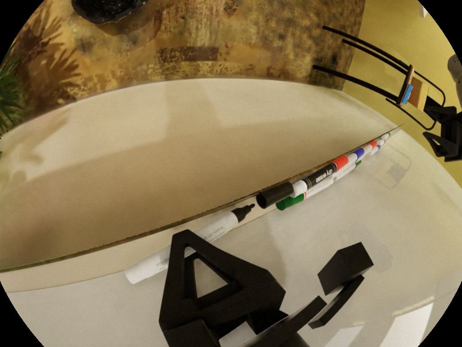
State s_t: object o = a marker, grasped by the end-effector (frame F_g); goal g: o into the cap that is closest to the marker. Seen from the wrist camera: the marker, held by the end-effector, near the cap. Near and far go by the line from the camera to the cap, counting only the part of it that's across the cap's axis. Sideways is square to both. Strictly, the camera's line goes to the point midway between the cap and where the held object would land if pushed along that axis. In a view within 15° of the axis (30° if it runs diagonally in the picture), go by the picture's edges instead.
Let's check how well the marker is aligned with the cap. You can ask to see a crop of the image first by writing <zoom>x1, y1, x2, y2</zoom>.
<zoom>190, 170, 290, 270</zoom>
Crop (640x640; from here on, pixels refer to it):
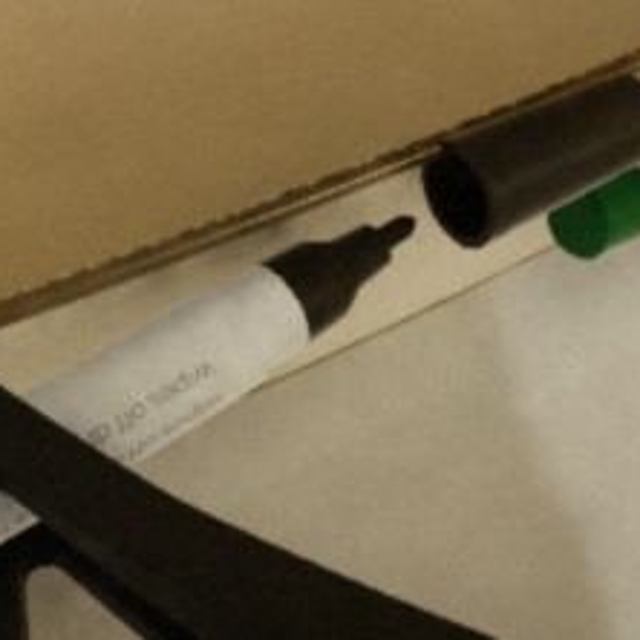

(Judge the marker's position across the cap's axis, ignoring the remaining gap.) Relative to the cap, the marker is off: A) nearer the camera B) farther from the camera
B

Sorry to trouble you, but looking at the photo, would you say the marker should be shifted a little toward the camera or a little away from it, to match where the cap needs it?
toward

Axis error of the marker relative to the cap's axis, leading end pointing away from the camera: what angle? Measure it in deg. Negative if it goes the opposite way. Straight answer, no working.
2
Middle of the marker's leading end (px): [412, 220]
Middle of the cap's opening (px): [457, 195]
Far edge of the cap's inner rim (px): [434, 205]
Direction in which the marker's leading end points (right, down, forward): [0.78, -0.37, 0.50]
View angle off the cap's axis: 57°
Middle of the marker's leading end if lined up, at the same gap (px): [431, 206]
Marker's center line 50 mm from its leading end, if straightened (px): [119, 342]
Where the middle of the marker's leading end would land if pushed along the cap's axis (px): [437, 209]
